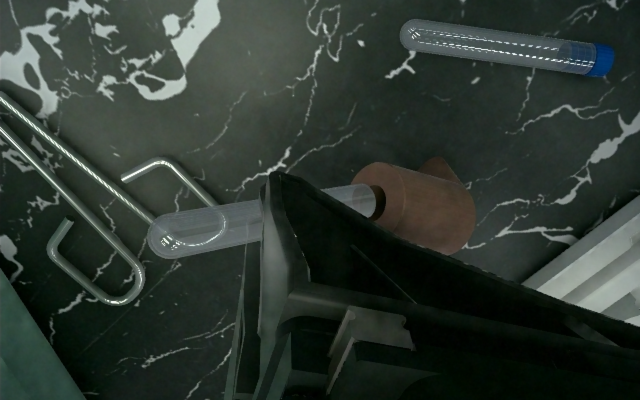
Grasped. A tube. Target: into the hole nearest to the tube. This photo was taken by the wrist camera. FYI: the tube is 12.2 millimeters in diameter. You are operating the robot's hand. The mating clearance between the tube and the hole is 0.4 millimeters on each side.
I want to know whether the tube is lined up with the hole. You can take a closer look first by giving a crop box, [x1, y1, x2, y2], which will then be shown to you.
[320, 160, 420, 260]
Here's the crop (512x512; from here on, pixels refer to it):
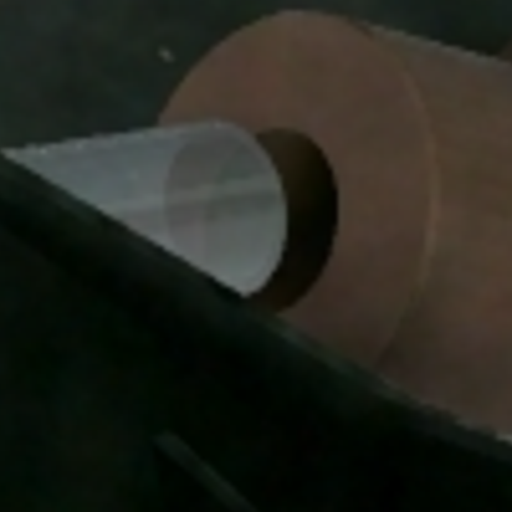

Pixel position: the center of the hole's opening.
(269,222)

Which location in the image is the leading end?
(219,209)

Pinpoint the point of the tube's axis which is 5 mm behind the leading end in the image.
(166,219)

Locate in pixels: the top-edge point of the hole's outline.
(288,128)

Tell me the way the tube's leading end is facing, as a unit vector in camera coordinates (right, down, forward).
[0.75, -0.13, 0.65]

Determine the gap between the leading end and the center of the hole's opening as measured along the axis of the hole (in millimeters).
4.4

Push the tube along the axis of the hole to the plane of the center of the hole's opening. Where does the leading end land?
(265,219)

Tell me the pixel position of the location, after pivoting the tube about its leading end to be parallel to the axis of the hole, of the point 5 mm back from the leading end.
(164,197)

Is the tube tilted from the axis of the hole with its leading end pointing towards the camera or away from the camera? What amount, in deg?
5 deg away

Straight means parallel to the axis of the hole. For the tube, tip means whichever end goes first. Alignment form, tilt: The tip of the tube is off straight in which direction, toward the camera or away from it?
The tip is off straight by 5° away from the camera.

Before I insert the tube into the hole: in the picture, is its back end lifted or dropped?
Dropped

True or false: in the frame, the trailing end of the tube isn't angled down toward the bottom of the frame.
False
